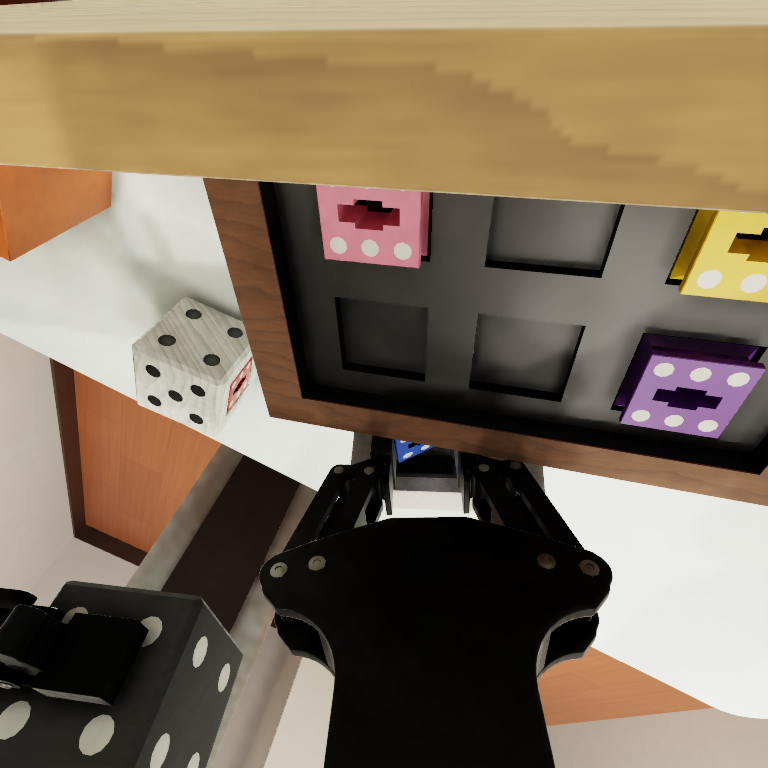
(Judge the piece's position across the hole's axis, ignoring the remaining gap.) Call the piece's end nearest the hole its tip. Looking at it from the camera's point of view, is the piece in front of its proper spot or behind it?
behind
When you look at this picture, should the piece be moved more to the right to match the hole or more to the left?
left
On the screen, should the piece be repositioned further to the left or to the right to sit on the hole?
It should be repositioned further to the left.
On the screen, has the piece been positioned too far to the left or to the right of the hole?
It has been positioned too far to the right.
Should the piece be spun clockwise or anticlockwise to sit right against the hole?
clockwise
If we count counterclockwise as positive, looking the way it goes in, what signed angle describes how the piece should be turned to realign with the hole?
-29°
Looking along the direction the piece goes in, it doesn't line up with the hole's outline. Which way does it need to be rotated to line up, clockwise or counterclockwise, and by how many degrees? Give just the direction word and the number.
clockwise 29
